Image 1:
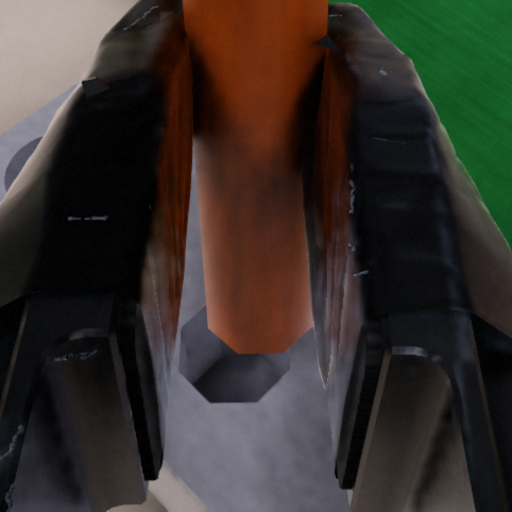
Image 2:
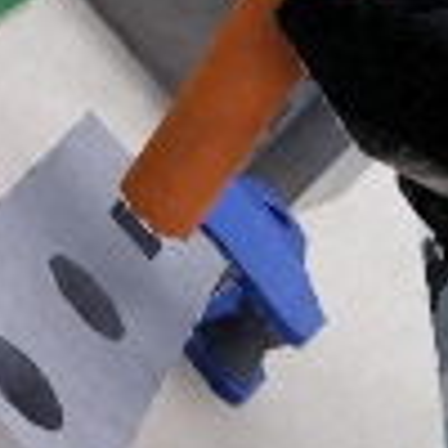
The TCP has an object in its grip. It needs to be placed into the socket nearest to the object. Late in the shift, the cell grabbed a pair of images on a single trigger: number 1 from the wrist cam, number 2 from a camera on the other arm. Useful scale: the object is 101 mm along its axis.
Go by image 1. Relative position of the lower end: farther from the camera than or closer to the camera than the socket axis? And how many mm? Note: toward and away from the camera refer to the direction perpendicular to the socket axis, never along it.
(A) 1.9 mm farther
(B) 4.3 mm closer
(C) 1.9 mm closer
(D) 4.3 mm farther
C
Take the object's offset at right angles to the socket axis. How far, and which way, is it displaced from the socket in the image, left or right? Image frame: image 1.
4.3 mm right
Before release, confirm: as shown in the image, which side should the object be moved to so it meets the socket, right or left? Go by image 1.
Left
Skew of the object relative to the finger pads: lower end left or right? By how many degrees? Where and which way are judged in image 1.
1.5 degrees right
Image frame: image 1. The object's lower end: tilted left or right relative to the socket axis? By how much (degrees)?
0.8 degrees left
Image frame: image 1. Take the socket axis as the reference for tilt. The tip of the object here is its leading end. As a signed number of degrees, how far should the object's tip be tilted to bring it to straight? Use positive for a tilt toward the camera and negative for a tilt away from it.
-12.9°
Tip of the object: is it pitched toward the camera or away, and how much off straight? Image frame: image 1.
Toward, 12.9°
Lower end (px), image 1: [261, 310]
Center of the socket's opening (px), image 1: [235, 348]
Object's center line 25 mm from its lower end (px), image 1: [259, 191]
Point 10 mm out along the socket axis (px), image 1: [232, 323]
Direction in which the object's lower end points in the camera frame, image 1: [-0.05, 0.76, 0.65]
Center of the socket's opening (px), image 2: [87, 297]
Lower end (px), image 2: [156, 208]
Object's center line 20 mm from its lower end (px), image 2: [220, 115]
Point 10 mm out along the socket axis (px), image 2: [127, 257]
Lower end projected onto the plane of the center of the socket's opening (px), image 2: [84, 281]
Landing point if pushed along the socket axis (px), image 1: [262, 357]
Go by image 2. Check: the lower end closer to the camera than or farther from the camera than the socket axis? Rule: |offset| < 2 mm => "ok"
Farther
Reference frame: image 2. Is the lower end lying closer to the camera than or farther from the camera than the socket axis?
Farther
